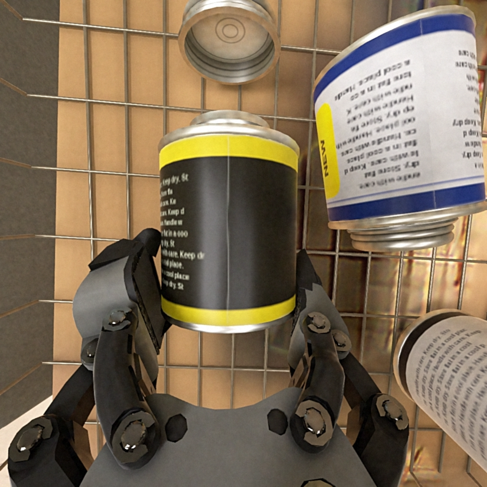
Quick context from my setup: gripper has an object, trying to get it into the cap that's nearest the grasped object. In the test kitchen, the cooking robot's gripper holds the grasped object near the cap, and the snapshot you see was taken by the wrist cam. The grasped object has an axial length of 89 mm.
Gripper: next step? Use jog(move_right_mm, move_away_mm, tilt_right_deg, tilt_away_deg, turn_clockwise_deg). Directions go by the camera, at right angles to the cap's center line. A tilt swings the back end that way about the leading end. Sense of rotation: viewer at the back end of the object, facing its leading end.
jog(-0.2, 0.1, 0, 2, 0)
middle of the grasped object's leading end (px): [230, 131]
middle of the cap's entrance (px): [230, 54]
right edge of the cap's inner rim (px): [274, 57]
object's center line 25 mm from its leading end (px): [229, 181]
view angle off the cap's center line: 55°
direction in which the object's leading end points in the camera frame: [0.00, -1.00, -0.05]
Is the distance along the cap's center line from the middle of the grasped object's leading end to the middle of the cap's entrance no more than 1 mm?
no
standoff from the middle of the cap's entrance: 3.63 cm
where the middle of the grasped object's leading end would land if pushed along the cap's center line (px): [230, 54]
